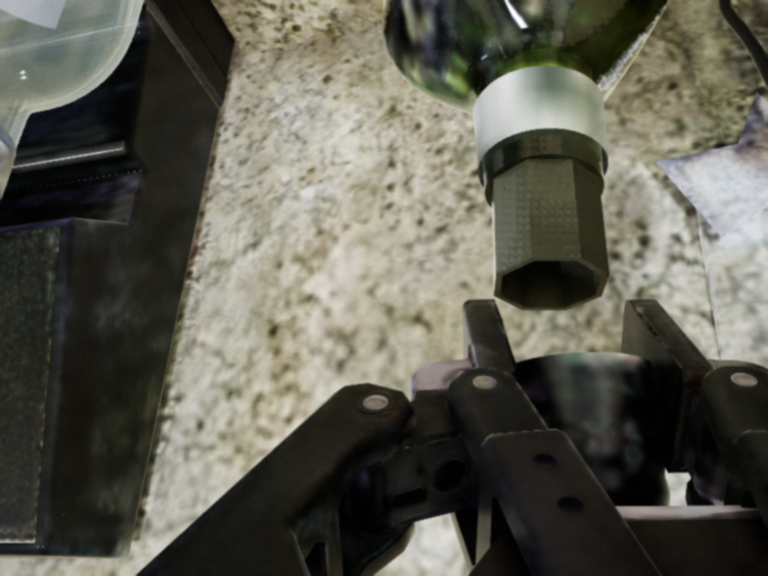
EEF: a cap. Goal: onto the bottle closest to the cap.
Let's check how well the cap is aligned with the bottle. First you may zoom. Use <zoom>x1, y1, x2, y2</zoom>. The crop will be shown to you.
<zoom>410, 190, 710, 490</zoom>
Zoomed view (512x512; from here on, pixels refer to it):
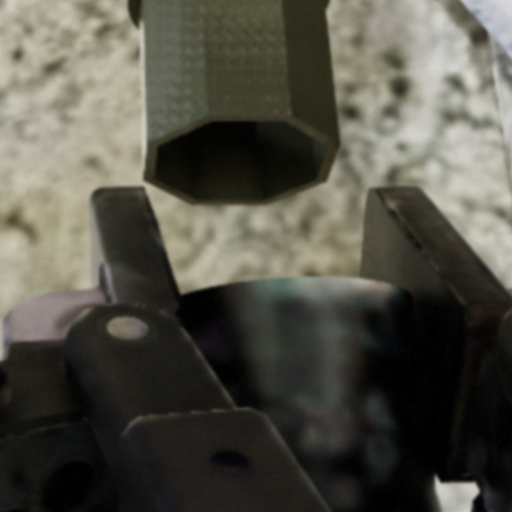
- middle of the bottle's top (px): (238, 163)
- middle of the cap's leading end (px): (279, 310)
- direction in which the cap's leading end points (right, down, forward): [-0.01, -0.94, 0.35]

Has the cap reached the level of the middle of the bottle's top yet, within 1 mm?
no
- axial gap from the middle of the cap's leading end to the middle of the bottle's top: 20 mm
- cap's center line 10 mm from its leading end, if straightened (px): (285, 389)
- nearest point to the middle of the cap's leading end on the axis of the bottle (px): (248, 306)
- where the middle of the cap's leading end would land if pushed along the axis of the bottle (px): (268, 166)

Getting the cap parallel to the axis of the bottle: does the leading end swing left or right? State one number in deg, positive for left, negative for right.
-1.5

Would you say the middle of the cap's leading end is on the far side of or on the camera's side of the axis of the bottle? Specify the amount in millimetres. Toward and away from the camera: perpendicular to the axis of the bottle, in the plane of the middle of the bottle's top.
1 mm to the far side

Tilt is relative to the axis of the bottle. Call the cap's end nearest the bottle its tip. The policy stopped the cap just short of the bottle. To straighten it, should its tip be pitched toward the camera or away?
Its tip should be pitched away from the camera.

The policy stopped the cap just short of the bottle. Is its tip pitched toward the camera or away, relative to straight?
Its tip is pitched toward the camera.
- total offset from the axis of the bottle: 4 mm
